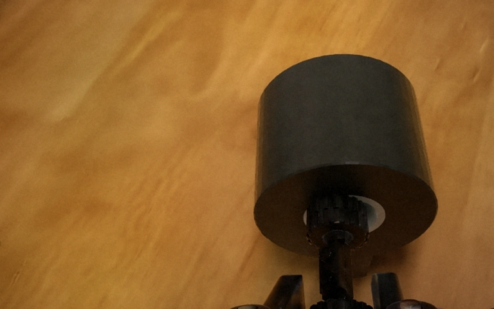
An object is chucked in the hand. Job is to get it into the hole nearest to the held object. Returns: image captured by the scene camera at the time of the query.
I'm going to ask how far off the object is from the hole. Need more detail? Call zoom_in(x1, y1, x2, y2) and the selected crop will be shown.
zoom_in(210, 119, 400, 309)
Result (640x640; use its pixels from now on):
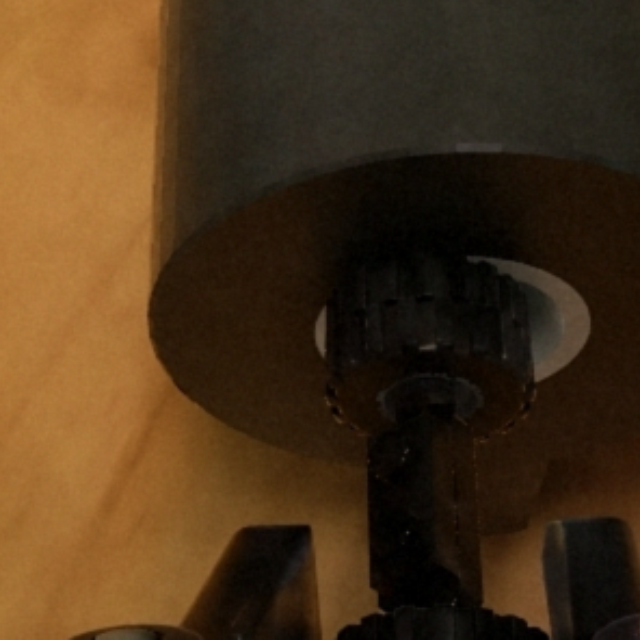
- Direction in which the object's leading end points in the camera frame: [0.06, -0.78, 0.63]
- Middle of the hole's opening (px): (451, 332)
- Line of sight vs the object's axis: 56.5°
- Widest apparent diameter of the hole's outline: 225 px
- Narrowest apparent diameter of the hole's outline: 117 px
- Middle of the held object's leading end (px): (425, 305)
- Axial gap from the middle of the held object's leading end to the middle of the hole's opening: 1.9 mm
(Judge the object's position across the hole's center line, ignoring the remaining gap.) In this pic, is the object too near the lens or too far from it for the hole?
Too near
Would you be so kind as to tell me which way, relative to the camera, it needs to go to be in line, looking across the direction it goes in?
Away from the camera
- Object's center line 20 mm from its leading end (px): (433, 479)
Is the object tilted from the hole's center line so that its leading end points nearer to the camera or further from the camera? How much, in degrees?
1.3° further
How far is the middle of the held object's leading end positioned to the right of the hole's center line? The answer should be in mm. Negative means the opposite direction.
-2.5
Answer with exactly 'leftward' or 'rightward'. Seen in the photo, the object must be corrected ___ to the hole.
rightward
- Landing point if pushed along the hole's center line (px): (424, 290)
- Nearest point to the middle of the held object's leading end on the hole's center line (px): (452, 347)
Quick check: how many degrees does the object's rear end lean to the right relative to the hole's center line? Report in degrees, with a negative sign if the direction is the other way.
-1.1
